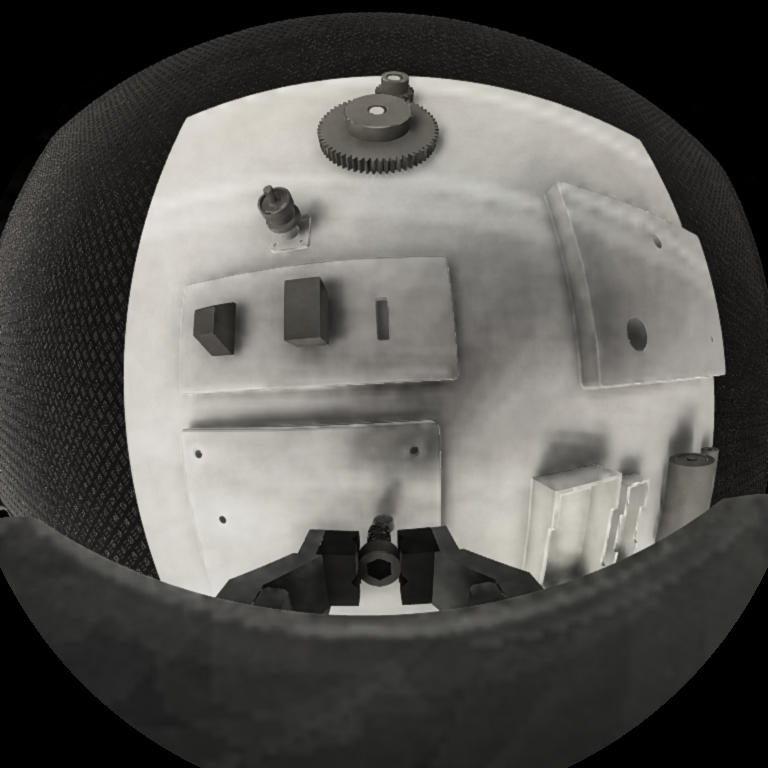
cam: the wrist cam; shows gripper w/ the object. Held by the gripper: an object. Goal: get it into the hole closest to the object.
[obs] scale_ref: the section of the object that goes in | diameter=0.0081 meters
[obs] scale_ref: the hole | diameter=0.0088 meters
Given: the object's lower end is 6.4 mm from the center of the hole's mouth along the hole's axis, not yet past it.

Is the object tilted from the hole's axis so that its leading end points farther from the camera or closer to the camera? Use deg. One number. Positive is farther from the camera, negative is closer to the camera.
4
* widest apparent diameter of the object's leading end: 22 px
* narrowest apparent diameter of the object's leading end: 20 px
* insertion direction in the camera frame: [-0.01, 0.03, 1.00]
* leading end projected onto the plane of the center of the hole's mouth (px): [379, 524]
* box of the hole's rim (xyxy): [372, 514, 394, 534]
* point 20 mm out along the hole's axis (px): [383, 550]
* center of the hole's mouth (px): [383, 524]
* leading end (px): [379, 531]
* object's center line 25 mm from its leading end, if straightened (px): [378, 568]
